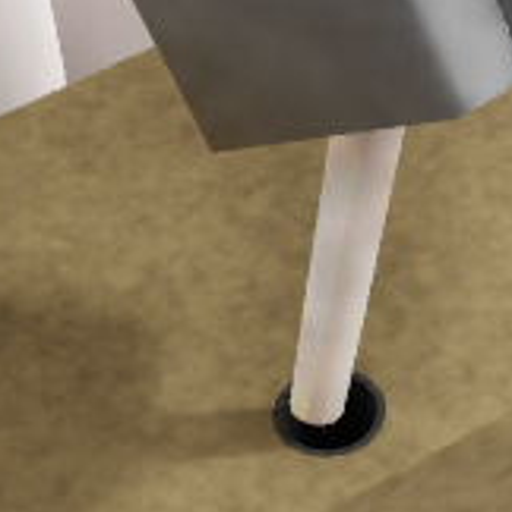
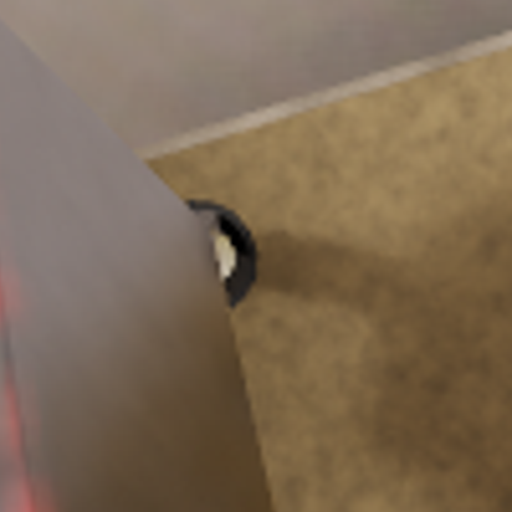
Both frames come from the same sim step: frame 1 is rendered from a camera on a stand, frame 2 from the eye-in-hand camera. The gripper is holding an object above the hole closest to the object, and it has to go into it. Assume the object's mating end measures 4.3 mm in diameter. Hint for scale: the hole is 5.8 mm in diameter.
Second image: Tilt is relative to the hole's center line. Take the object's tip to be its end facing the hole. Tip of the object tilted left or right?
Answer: Right
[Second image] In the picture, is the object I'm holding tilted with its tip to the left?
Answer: No
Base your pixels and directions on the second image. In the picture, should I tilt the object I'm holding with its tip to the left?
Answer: Yes
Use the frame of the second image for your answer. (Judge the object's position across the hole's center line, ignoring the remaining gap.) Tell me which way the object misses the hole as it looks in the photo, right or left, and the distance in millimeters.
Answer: Right, 0.8 millimeters
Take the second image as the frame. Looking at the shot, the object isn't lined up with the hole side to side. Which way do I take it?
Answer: Left
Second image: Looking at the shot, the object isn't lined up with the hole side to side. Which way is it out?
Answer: Right
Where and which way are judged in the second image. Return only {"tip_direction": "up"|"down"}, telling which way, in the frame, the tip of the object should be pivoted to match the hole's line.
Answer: {"tip_direction": "down"}
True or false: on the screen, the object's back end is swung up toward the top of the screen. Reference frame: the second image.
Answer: False
